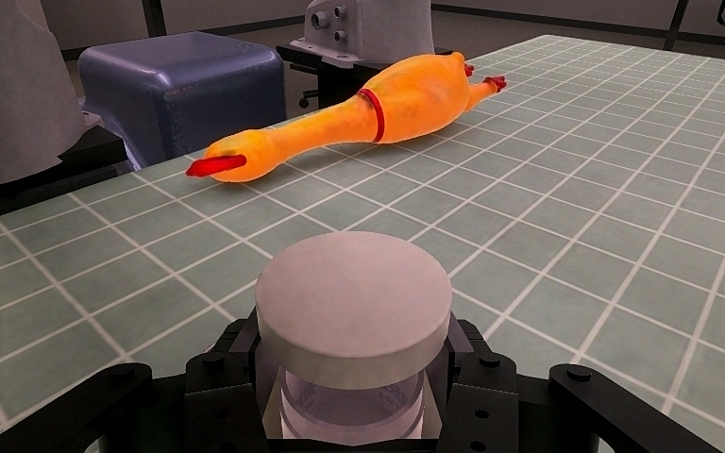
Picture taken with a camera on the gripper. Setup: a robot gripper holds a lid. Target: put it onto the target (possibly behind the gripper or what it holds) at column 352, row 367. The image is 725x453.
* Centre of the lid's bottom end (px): (353, 314)
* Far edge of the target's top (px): (352, 317)
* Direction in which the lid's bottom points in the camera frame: [-0.02, 0.85, 0.52]
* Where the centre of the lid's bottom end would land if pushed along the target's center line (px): (353, 375)
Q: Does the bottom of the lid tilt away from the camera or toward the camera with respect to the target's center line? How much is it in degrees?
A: 0 deg
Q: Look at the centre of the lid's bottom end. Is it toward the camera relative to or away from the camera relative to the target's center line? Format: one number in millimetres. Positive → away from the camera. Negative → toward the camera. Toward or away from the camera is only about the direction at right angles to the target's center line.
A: -3.2
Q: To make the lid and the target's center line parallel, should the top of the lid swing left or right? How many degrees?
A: 0 deg
